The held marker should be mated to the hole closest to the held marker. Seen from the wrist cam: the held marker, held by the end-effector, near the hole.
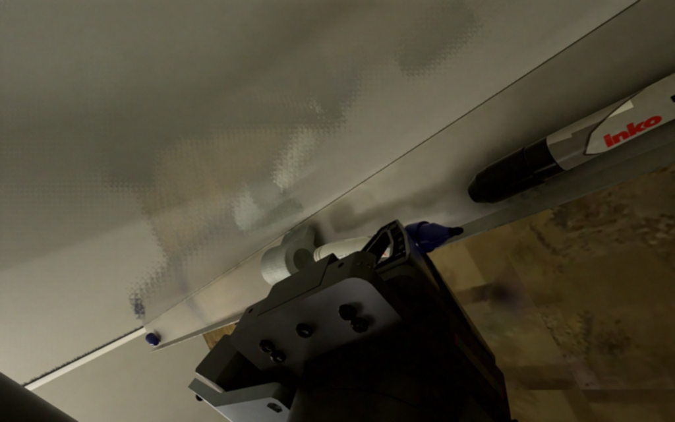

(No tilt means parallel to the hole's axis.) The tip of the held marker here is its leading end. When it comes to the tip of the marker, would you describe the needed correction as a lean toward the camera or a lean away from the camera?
Toward
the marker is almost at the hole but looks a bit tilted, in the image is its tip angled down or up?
its tip is angled up.
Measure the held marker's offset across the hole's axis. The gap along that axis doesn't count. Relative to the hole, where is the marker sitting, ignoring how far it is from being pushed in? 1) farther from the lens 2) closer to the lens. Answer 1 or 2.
1
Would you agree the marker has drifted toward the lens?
No
